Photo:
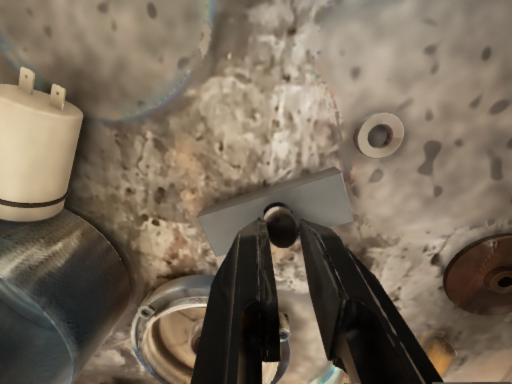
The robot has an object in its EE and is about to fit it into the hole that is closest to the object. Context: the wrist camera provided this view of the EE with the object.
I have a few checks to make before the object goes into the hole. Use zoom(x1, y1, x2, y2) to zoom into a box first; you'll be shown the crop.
zoom(240, 170, 340, 270)
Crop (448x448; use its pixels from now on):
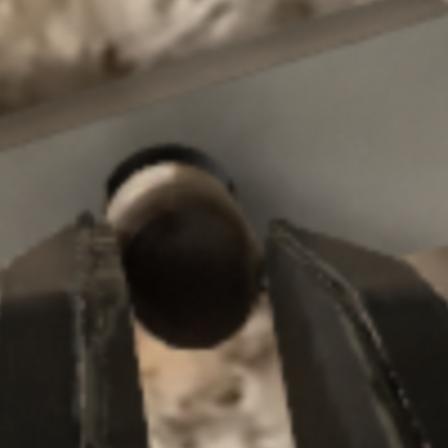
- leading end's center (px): (173, 232)
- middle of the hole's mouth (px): (171, 213)
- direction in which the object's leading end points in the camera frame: [0.02, -0.14, 0.99]
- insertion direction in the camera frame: [0.08, -0.31, 0.95]
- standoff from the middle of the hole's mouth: 4 mm
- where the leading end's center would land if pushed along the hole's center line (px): (173, 219)
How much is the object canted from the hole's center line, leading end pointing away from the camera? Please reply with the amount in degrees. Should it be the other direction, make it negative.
10.3
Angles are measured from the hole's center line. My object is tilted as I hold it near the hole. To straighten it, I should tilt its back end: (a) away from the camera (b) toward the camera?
a
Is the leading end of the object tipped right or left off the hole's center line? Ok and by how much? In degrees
left, 4.3°
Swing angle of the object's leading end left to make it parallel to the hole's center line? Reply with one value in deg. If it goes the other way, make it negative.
-4.3
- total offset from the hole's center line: 1 mm
